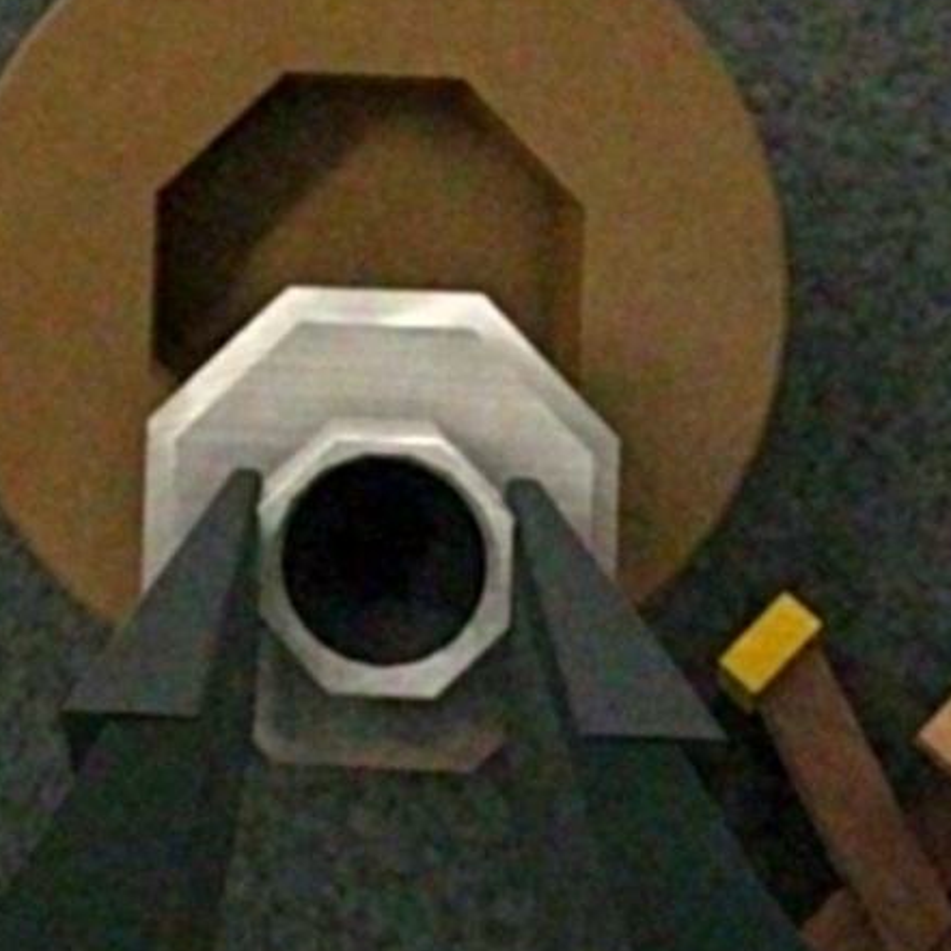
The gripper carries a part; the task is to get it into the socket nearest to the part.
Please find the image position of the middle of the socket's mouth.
(367,289)
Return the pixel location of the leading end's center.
(376,515)
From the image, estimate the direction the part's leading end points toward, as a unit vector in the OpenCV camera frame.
[0.05, 0.05, 1.00]
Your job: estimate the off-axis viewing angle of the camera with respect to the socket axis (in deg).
6.4
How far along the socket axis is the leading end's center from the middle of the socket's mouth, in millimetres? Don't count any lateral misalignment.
Hard to tell when looking along the axis: about 13 to 31 mm. A side view would settle it.
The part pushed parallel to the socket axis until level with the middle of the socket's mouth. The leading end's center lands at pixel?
(359,475)
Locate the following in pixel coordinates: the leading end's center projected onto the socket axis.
(384,303)
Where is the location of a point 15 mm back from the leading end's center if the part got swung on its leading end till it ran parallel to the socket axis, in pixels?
(392,553)
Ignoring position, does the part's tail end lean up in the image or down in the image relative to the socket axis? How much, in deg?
2.2° up
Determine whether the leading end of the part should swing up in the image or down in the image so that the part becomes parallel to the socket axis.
Up
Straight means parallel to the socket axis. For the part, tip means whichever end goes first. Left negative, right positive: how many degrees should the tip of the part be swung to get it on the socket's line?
-3.7°
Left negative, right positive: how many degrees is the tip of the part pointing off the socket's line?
3.7°
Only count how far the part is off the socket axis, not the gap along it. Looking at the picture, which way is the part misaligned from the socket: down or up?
Down
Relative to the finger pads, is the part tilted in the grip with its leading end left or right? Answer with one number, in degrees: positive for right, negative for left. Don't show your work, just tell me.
-0.1
